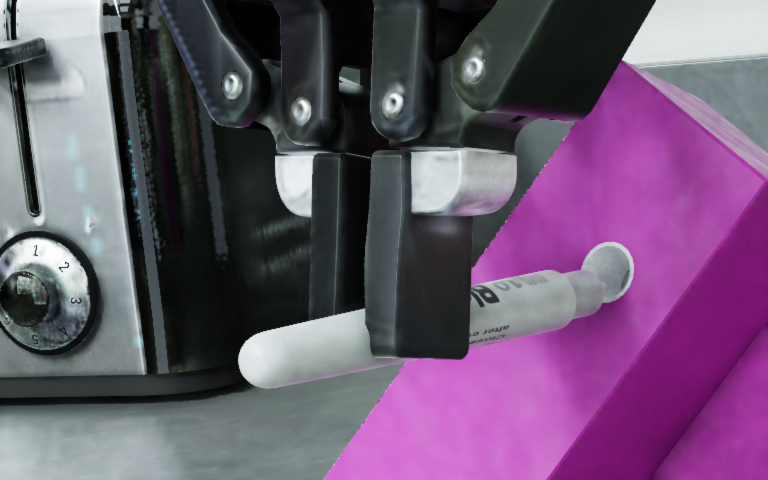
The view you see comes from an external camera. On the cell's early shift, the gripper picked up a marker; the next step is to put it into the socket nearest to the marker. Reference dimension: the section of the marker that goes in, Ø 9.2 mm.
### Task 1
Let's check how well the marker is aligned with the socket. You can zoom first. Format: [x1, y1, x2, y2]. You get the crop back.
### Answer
[500, 200, 670, 370]
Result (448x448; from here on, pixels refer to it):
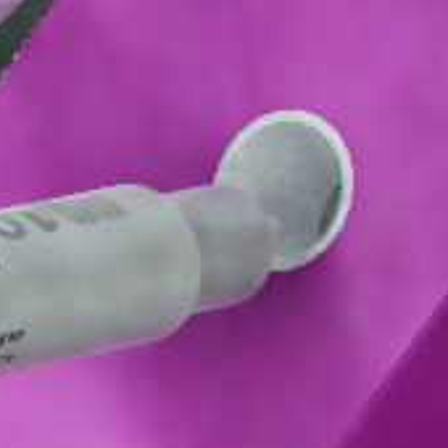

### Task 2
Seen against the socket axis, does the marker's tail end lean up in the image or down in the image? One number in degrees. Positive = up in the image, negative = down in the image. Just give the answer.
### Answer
-18

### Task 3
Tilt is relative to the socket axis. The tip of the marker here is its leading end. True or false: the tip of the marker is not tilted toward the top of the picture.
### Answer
False

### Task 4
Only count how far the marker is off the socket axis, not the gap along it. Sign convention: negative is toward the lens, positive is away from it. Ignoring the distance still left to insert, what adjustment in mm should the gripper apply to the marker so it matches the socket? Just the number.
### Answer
2.4

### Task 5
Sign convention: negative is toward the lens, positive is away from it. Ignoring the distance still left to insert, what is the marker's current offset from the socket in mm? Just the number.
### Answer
-2.4
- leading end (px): (277, 233)
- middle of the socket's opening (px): (282, 190)
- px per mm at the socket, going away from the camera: 10.7
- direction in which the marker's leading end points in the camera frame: [0.66, -0.11, 0.74]
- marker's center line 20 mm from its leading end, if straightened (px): (135, 183)
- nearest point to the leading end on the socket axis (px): (266, 185)
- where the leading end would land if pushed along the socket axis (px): (292, 238)
